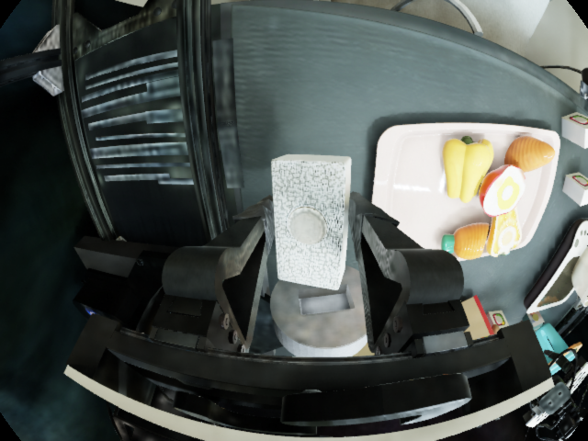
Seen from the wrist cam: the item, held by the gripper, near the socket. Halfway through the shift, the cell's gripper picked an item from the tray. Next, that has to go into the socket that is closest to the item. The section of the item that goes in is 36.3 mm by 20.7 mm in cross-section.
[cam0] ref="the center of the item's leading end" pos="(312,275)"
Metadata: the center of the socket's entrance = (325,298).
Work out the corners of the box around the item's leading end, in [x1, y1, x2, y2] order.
[277, 261, 344, 291]
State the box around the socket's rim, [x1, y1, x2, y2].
[297, 283, 355, 315]
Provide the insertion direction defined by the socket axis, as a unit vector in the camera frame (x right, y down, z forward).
[0.04, 0.83, 0.56]
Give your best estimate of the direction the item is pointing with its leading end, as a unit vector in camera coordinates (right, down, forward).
[0.02, 0.92, 0.39]
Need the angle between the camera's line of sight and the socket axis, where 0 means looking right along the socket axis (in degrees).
38°
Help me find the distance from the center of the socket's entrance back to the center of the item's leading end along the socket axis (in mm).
40 mm
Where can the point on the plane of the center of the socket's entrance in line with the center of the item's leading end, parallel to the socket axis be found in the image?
(311,312)
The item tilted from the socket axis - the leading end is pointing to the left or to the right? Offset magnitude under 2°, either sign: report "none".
none
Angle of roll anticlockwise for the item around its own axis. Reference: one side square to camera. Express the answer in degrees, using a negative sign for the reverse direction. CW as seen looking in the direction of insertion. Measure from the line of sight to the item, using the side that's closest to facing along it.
-15
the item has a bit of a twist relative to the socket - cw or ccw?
cw
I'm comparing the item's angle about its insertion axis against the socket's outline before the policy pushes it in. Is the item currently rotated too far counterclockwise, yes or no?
No.
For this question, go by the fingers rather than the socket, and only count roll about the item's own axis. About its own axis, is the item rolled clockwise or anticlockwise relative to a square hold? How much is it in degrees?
clockwise, 15°
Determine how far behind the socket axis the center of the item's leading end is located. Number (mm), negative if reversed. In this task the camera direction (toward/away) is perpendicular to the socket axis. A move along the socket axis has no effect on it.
-13
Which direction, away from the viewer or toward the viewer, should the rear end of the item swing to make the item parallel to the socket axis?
toward
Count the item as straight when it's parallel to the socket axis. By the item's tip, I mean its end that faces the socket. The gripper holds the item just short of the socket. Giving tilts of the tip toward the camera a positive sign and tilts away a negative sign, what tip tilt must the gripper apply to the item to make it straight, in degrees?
-11°
